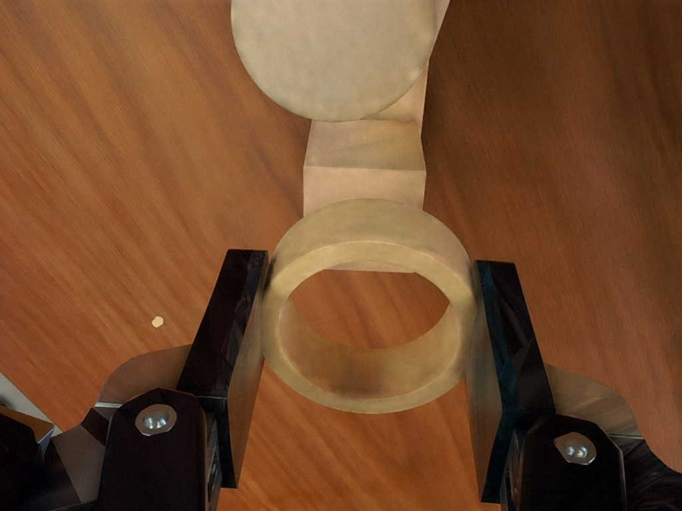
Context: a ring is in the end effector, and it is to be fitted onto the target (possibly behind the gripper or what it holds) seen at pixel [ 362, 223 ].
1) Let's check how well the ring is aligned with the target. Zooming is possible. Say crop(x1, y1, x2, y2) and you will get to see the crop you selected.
crop(180, 80, 520, 420)
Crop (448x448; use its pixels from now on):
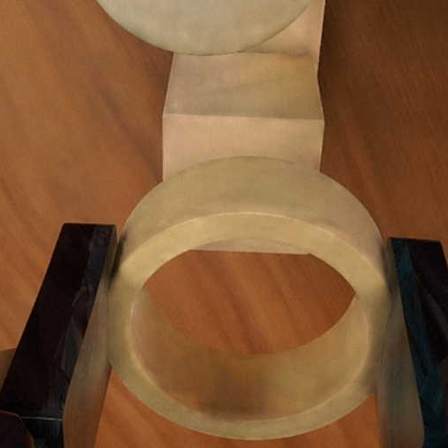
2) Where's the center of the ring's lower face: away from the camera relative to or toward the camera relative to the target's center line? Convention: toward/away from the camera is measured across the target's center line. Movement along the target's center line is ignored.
Toward
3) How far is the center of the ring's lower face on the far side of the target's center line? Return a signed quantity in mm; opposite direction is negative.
-3.0
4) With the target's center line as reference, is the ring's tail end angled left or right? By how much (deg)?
Left, 1.3°
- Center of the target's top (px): (240, 189)
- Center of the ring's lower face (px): (250, 271)
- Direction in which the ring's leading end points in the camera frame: [0.06, -0.56, 0.83]
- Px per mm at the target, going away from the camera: 4.7
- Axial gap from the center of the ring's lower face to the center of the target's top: 28.8 mm
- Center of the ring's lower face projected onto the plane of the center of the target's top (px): (250, 175)
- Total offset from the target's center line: 3.5 mm
